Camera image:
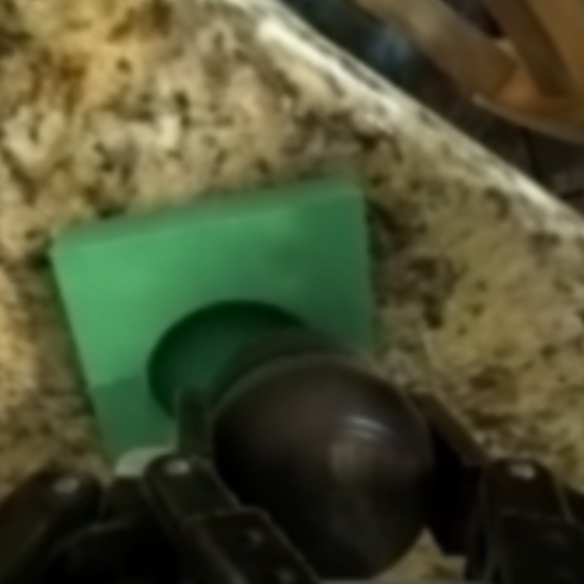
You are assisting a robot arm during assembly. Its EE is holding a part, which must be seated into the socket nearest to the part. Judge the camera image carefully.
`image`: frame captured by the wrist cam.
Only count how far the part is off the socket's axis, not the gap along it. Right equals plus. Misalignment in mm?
13.7 mm
